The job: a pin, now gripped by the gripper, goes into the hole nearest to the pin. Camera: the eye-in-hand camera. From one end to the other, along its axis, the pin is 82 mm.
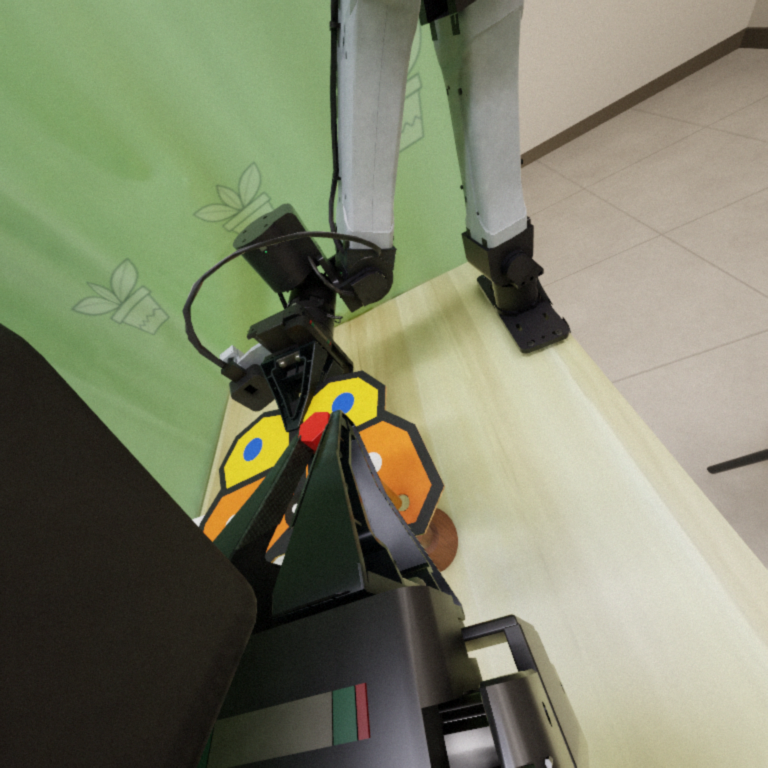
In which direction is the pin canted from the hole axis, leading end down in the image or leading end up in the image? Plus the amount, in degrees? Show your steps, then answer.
Leading end at (397, 504)
50 mm back along its center line: (352, 463)
If it were straight, that would be at (355, 482)
The difference has a component of 16.3 px up in the image
At about 2.19 px/mm, that's 16.3 / 2.19 = 7.4 mm
Its rear end leans asin(7.4 / 50) = 9° that way, so its leading end points down in the image
Final answer: down, 9°
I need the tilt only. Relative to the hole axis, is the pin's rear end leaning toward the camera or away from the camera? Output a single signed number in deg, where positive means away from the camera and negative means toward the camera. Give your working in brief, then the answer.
If it were straight, the pin would be seen about 26° from end-on
It's seen about 35° from end-on
Its rear end leans 35 - 26 = 9° away from the camera, so its leading end points toward the camera
Final answer: 9
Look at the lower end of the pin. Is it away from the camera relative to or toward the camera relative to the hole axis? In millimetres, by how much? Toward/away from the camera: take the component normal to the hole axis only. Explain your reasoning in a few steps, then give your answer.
Leading end at (397, 504), hole at (401, 502)
Gap along the axis ≈ 3.8 mm
Pushed straight in, it lands at (399, 505)
Its miss has a component of 0.6 px away from the camera
Scale that way ≈ 1.54 px/mm
Offset = 0.6 / 1.54 = 0.4 mm
Final answer: away, 0.4 mm
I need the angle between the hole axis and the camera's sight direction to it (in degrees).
25°
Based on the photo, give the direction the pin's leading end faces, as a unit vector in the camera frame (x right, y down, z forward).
[0.46, 0.66, 0.59]
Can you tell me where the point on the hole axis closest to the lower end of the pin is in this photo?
(399, 501)
